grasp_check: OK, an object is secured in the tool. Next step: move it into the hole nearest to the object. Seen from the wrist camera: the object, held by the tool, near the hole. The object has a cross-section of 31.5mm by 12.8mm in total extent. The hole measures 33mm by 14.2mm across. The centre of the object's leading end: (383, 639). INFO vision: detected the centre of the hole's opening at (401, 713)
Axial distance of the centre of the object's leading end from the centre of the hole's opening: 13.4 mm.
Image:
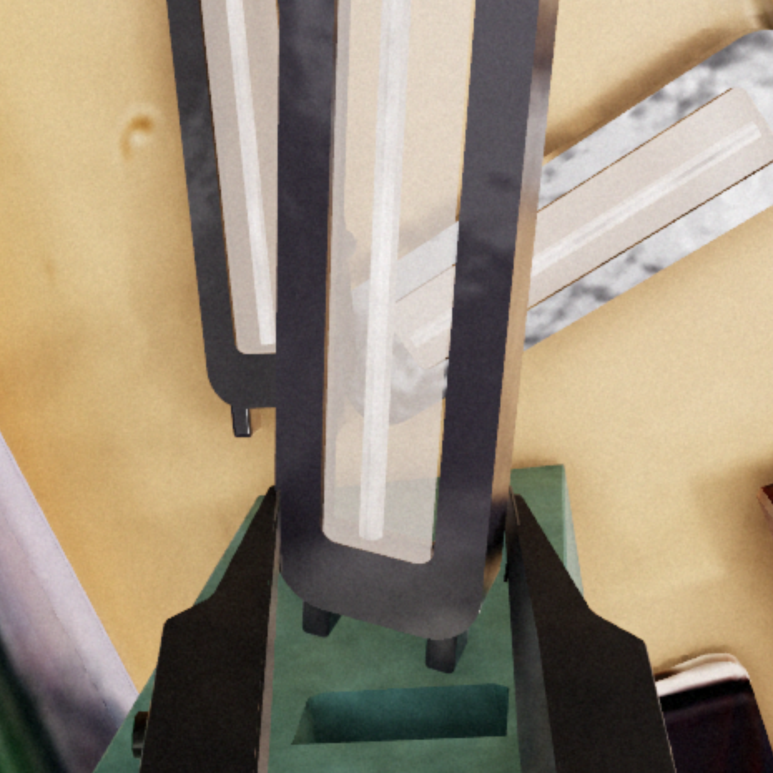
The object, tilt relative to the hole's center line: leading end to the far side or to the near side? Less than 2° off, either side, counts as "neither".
far side
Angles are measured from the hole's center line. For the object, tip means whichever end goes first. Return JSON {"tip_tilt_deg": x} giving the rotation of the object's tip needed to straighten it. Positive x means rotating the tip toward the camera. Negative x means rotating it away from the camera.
{"tip_tilt_deg": 9.8}
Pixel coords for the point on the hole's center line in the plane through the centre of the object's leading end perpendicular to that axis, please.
(386, 637)
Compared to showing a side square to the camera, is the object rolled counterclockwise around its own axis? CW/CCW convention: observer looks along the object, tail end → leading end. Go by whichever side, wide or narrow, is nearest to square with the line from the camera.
no
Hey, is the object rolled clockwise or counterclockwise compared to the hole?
clockwise
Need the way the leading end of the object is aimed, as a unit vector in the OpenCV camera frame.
[-0.01, 0.92, 0.40]
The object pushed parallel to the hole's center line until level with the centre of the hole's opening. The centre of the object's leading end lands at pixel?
(398, 715)
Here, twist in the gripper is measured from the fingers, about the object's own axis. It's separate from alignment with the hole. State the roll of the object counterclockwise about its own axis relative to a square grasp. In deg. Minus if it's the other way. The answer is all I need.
-21.0
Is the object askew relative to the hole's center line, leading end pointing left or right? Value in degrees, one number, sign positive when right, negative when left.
-11.8
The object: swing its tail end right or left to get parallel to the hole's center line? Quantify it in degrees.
11.8° left
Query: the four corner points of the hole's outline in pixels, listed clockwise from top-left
(309, 693), (509, 682), (506, 736), (291, 744)
